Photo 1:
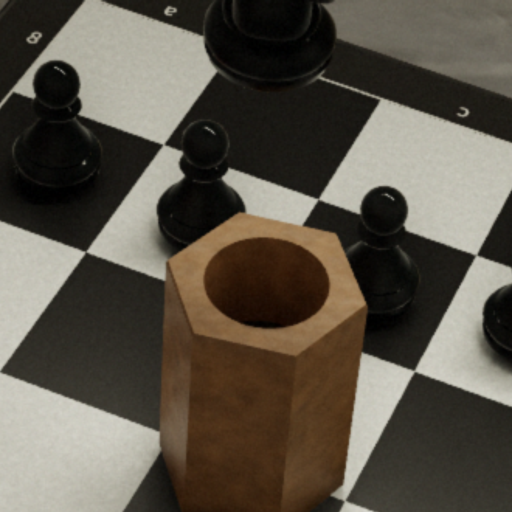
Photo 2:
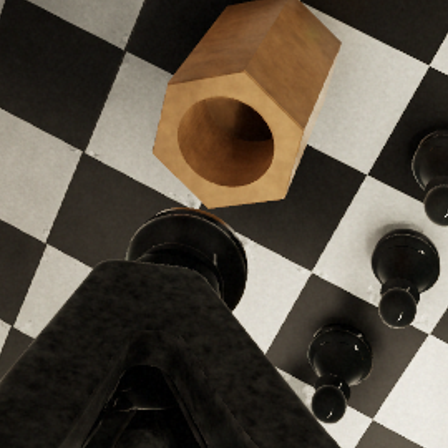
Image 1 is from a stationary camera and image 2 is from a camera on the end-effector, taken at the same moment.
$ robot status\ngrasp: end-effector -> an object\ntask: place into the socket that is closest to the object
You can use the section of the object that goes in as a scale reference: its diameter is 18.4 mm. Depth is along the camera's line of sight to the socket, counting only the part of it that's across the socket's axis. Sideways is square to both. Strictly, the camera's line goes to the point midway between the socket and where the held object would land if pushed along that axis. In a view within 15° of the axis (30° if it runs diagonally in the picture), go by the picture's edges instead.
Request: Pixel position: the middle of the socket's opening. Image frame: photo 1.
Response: [266, 282]
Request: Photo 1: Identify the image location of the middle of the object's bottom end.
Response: [267, 53]
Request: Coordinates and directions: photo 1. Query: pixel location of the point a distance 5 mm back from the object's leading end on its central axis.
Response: [270, 25]
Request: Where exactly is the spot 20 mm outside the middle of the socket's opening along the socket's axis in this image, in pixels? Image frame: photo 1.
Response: [275, 187]
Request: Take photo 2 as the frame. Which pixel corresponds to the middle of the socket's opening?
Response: [225, 142]
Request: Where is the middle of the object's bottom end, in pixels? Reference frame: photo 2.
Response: [193, 254]
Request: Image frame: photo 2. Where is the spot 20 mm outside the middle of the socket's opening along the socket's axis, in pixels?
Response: [194, 195]
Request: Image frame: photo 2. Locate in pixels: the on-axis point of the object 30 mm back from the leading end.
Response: [125, 391]
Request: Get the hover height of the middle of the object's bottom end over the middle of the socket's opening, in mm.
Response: 40.1 mm
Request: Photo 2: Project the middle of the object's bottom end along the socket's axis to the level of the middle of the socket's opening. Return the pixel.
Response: [255, 135]
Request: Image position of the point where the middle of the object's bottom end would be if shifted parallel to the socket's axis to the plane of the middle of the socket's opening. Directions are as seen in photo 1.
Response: [252, 253]
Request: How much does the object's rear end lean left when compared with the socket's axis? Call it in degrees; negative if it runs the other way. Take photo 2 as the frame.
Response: -1
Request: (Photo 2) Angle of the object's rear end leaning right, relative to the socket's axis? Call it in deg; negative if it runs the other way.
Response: 1
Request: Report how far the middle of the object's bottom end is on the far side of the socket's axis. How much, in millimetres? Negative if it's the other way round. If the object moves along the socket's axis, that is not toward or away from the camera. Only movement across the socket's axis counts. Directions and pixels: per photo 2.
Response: -4.6
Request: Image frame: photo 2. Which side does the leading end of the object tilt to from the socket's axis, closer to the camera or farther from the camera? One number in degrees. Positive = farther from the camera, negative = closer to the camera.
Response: 0
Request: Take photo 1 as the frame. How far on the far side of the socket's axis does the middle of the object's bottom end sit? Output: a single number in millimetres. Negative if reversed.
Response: 5.8
